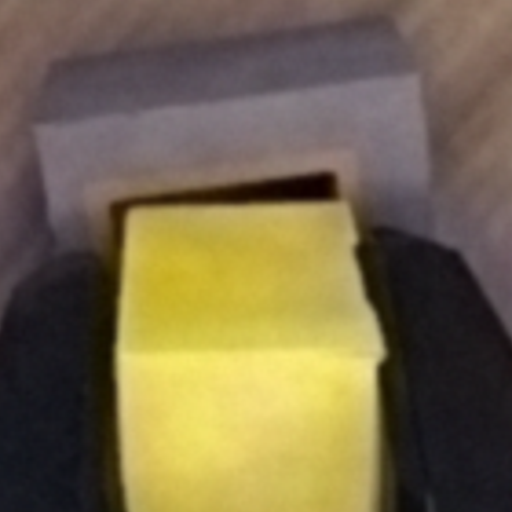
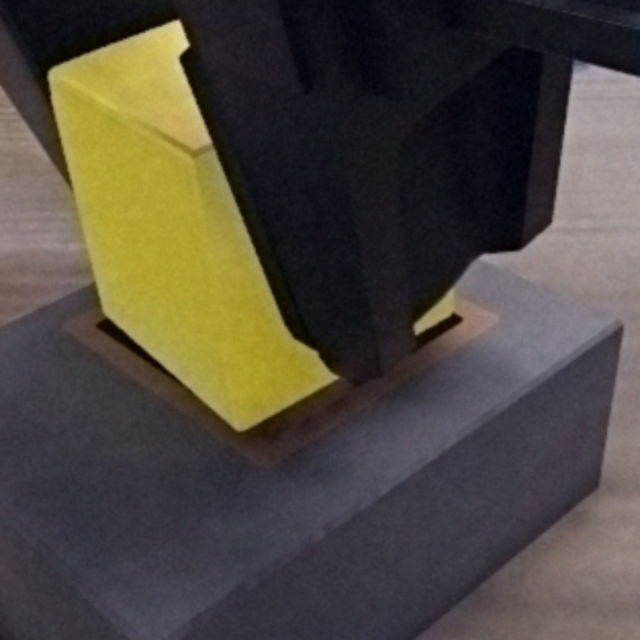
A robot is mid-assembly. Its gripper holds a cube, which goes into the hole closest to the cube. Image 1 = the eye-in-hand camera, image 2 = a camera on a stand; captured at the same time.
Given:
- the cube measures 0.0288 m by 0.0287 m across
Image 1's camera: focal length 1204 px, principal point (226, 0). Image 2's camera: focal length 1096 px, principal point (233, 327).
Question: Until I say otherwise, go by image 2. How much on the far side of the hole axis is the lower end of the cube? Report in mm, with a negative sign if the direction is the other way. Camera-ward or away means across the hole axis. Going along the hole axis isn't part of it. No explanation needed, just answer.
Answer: -0.6
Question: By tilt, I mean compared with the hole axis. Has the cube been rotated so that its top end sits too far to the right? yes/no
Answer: no
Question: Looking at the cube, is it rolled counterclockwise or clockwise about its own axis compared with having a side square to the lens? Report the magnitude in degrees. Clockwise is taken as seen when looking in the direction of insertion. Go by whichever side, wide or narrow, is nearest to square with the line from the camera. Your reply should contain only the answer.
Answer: 31° counterclockwise
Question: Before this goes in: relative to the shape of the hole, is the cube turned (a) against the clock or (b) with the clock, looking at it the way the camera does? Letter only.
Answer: b
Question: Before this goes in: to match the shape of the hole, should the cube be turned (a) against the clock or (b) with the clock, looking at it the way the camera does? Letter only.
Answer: a
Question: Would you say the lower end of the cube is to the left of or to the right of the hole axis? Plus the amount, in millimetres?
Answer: 0.4 mm left
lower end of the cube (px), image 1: (238, 295)
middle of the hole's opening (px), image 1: (236, 286)
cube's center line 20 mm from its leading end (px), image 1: (246, 396)
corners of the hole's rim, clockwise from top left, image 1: (107, 201), (336, 170), (358, 367), (141, 397)
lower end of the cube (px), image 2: (272, 316)
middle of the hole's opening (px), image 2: (276, 322)
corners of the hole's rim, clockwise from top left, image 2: (92, 324), (283, 230), (466, 318), (267, 443)
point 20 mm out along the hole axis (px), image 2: (267, 161)
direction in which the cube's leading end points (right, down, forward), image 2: [0.13, 0.80, 0.58]
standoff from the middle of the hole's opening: 1.2 mm
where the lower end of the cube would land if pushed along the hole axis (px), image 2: (273, 324)
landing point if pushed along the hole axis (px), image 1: (238, 290)
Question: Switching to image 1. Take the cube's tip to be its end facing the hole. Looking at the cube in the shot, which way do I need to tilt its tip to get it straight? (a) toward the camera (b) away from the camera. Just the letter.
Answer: b
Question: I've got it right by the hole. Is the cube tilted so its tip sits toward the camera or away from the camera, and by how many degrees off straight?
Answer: Tip toward the camera, 4°
